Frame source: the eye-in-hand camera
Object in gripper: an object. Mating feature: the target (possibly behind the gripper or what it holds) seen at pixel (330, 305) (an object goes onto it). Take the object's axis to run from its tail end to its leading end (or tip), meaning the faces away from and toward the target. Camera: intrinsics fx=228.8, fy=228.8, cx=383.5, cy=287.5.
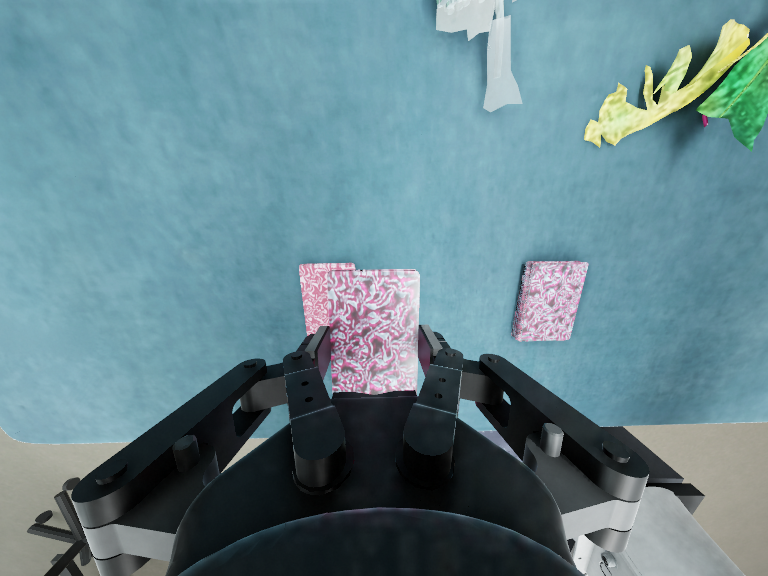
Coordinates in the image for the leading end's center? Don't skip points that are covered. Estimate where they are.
(374, 336)

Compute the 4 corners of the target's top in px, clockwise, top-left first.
(297, 265), (355, 264), (359, 341), (307, 343)

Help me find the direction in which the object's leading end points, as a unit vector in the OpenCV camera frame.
[-0.04, -0.17, 0.99]

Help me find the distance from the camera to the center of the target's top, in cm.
25.7 cm

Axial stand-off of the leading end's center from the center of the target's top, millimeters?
Hard to tell at this size: roughly 78 to 105 mm. A closer look would settle it.

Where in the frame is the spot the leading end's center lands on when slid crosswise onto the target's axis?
(302, 358)

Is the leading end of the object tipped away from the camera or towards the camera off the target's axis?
Away

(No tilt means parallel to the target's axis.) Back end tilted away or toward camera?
toward

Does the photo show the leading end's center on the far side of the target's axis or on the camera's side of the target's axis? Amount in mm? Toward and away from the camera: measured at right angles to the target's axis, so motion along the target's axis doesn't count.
Camera's side, 30.0 mm

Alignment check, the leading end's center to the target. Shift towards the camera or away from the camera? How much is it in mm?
Away, 30.0 mm

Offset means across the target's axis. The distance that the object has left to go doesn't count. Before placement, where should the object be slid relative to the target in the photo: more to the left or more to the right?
It should be slid more to the left.
